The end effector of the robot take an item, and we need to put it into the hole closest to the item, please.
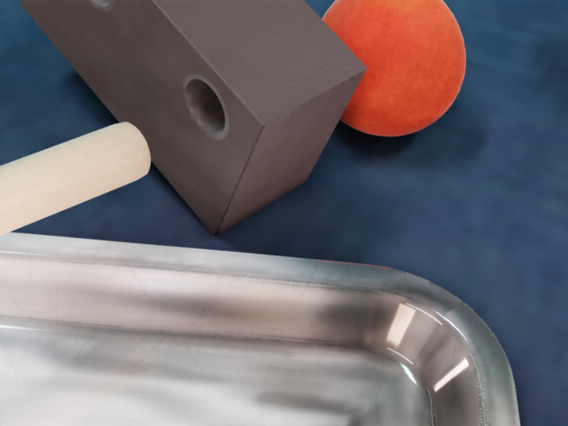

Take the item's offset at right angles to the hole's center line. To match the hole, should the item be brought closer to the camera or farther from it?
Closer
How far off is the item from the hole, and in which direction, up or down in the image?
1.4 mm down
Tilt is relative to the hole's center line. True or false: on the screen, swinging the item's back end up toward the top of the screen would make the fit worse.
True
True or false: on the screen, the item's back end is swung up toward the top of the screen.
True
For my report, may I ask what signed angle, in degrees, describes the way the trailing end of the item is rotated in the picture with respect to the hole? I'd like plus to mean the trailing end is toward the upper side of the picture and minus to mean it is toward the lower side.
+6°
